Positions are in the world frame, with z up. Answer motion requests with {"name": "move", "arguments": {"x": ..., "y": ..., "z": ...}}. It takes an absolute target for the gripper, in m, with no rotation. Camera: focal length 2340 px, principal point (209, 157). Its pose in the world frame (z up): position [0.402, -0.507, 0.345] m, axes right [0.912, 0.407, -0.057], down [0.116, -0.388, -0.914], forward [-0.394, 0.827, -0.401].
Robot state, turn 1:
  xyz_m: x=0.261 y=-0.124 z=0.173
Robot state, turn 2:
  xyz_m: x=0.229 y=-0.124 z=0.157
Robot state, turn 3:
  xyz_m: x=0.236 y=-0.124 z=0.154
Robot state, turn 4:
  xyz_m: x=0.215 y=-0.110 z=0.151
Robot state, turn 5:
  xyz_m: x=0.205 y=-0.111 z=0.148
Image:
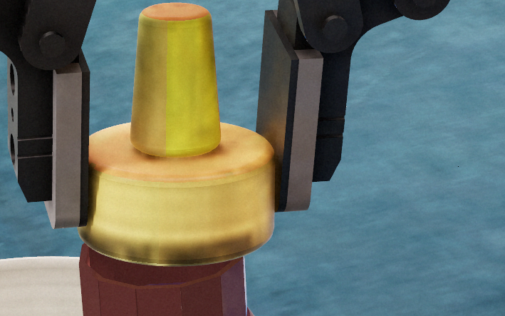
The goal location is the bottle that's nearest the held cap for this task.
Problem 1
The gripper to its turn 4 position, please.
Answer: {"name": "move", "arguments": {"x": 0.215, "y": -0.110, "z": 0.151}}
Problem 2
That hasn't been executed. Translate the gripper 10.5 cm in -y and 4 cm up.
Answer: {"name": "move", "arguments": {"x": 0.205, "y": -0.216, "z": 0.188}}
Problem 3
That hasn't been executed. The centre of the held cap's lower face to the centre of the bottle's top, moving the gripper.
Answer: {"name": "move", "arguments": {"x": 0.201, "y": -0.110, "z": 0.143}}
